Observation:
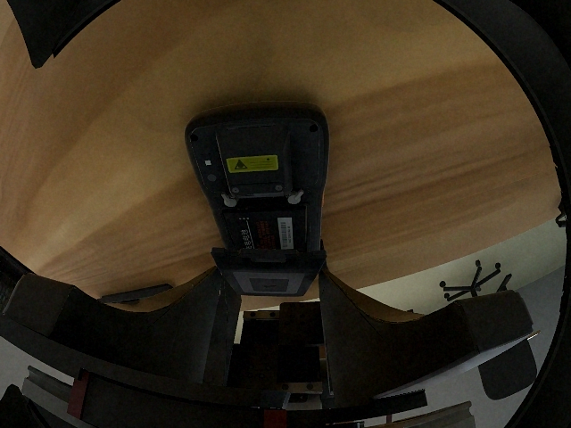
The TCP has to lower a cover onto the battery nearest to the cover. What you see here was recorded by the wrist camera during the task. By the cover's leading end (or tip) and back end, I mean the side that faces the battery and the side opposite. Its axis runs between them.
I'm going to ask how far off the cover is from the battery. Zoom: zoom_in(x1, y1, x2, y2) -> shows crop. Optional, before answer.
zoom_in(180, 180, 360, 360)
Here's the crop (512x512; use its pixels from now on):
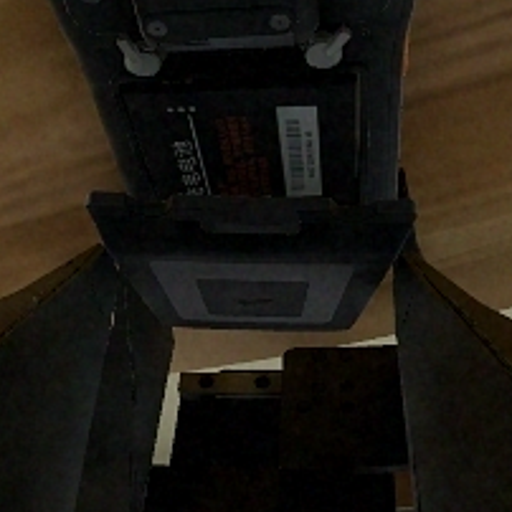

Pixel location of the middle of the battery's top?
(254, 193)

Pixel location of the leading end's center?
(254, 263)

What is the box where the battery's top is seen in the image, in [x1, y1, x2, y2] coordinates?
[118, 85, 357, 267]

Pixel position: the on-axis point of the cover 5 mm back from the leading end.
(254, 284)

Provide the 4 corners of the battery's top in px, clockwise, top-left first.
(118, 95), (357, 85), (356, 264), (182, 267)

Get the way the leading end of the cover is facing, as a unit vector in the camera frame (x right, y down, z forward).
[0.01, -0.88, 0.48]

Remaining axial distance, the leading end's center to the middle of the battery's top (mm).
18.4 mm

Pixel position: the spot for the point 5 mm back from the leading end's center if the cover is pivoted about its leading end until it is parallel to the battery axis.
(253, 282)

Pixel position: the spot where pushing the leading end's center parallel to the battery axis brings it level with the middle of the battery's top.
(257, 198)

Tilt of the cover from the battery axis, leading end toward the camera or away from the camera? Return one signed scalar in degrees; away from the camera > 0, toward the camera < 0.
-14

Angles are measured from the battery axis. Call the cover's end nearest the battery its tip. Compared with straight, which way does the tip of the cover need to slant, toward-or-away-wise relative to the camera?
Away from the camera

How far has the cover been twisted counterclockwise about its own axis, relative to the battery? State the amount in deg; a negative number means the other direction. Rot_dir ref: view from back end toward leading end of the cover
-6

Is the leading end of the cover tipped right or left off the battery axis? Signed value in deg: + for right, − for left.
-1

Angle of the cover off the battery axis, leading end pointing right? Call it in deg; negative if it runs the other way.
-1

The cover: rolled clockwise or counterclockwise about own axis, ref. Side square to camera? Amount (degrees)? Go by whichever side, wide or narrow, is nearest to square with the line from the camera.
Counterclockwise, 1°
